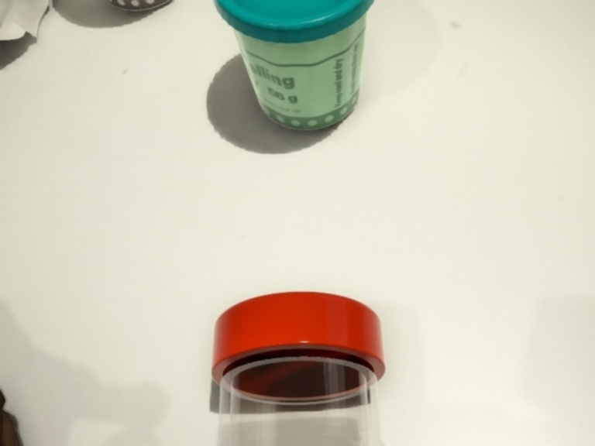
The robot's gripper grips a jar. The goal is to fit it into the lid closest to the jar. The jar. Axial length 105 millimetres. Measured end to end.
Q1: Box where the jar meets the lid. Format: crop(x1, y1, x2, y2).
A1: crop(150, 116, 480, 446)
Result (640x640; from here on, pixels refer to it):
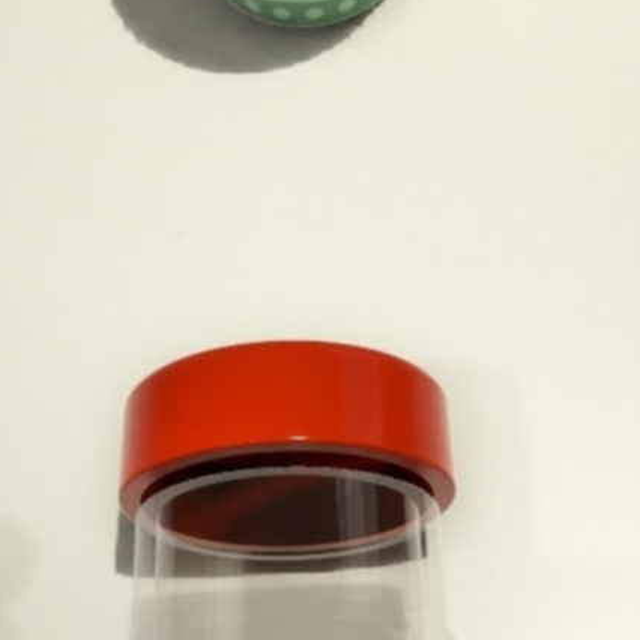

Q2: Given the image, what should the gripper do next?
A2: Shift the jar 5.9 mm to the far side. Then guide it straight in.

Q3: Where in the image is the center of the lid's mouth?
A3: (287, 501)

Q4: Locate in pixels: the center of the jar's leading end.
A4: (287, 516)

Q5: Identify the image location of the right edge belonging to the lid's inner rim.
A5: (435, 498)

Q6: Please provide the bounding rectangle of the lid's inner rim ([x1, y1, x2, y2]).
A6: [139, 450, 434, 543]

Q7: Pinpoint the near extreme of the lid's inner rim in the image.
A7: (286, 450)

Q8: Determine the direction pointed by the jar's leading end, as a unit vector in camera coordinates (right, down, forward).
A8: [-0.02, -0.87, 0.50]

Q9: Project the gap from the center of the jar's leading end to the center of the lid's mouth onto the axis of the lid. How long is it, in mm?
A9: 3.9 mm

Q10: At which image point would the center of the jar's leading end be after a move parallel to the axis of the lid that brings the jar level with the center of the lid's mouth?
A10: (287, 486)

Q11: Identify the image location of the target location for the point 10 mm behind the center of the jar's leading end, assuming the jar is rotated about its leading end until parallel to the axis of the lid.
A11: (289, 596)
